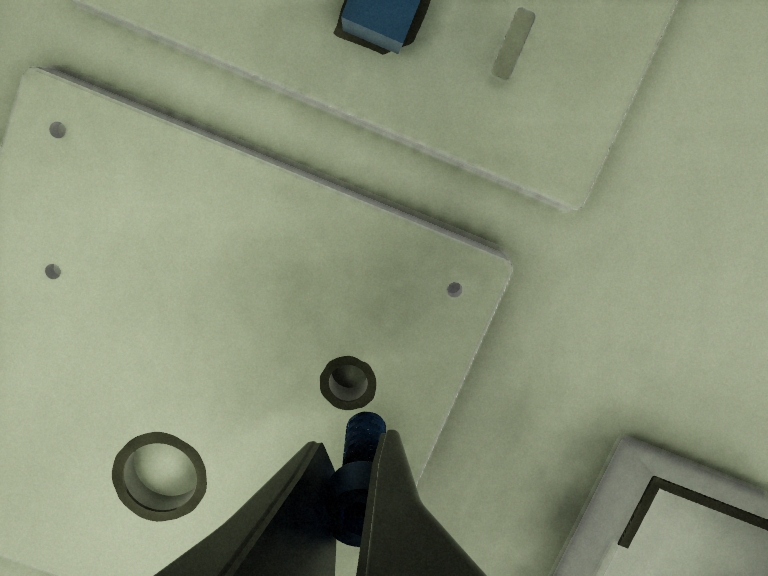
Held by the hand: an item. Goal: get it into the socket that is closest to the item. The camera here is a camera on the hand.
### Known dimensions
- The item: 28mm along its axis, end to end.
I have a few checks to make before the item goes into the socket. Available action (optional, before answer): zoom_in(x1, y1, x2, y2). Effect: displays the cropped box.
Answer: zoom_in(250, 330, 450, 530)
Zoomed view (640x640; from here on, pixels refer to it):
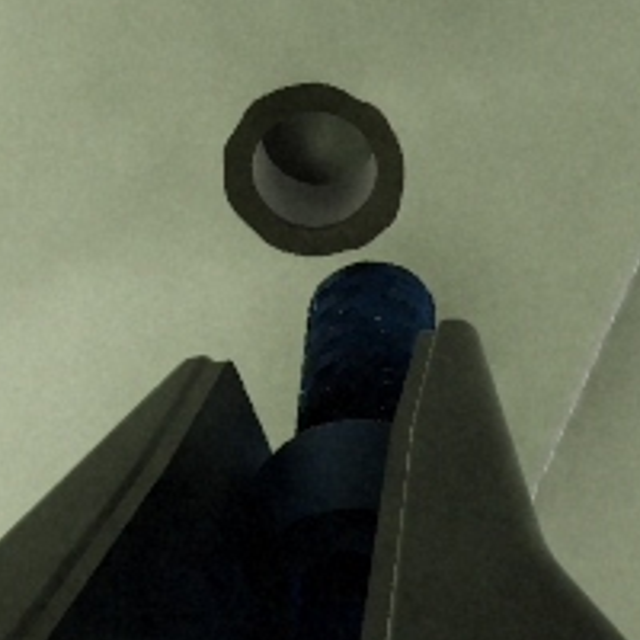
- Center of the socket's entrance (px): (314, 171)
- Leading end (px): (371, 310)
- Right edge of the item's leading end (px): (435, 315)
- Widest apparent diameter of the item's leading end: 127 px
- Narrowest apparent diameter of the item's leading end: 107 px
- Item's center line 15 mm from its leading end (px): (363, 453)
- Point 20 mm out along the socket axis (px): (300, 279)
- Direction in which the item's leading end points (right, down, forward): [0.01, -0.38, 0.92]
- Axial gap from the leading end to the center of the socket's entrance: 12.2 mm
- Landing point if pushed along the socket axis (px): (374, 242)
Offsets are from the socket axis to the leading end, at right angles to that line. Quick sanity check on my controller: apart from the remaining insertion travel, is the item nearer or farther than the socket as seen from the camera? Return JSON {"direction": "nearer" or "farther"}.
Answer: {"direction": "farther"}
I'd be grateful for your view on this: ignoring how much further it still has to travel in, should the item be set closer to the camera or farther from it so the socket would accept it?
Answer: closer
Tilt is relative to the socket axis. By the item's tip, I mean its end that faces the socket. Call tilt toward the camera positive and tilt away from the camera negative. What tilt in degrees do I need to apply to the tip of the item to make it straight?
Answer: -11°
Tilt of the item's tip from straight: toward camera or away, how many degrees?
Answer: Toward, 11°
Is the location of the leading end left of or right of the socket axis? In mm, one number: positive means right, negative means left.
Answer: 4.7
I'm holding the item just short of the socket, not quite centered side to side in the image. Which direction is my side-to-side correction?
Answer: Leftward.
